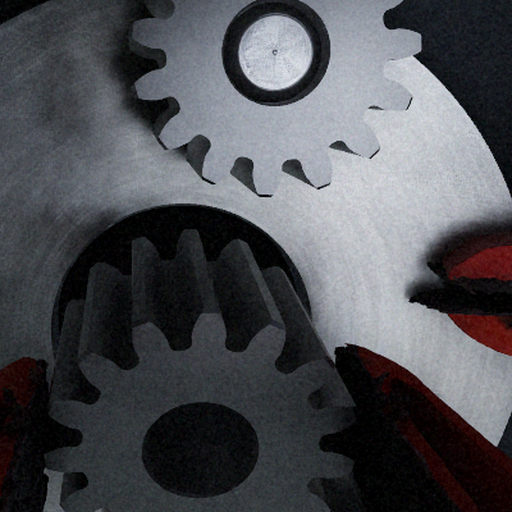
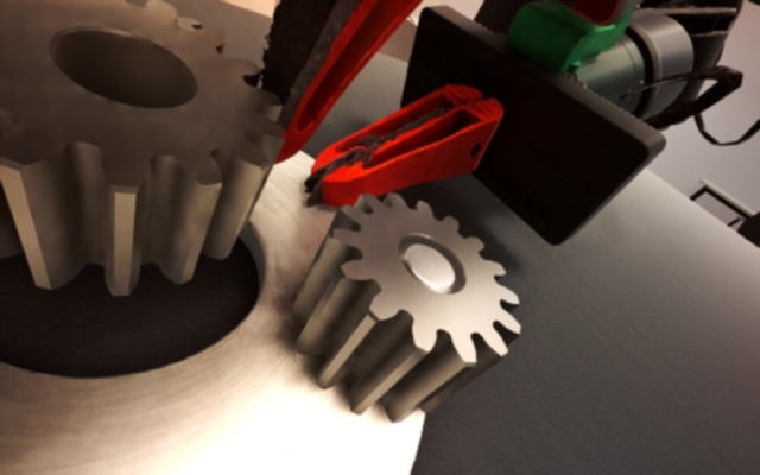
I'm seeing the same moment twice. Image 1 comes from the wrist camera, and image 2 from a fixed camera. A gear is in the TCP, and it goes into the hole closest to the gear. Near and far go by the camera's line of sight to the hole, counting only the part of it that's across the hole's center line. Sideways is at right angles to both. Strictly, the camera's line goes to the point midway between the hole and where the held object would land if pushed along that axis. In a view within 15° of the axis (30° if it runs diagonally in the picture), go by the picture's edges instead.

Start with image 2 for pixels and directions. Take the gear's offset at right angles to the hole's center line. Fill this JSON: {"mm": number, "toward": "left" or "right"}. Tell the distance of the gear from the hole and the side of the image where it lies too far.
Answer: {"mm": 1.6, "toward": "left"}
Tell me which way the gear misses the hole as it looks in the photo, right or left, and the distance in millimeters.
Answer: Left, 1.6 millimeters
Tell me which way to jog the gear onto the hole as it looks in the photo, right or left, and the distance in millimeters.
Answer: Right, 1.6 millimeters
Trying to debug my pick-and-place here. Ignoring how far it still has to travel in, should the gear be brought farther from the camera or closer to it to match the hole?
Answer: Closer
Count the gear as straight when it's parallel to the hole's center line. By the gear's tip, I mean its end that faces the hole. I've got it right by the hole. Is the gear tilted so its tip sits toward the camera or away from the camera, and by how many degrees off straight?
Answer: Tip away from the camera, 10°
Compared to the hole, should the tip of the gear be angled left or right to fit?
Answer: Right.
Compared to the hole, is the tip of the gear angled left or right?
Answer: Left.
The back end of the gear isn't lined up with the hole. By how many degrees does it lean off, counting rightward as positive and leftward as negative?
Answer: +2°
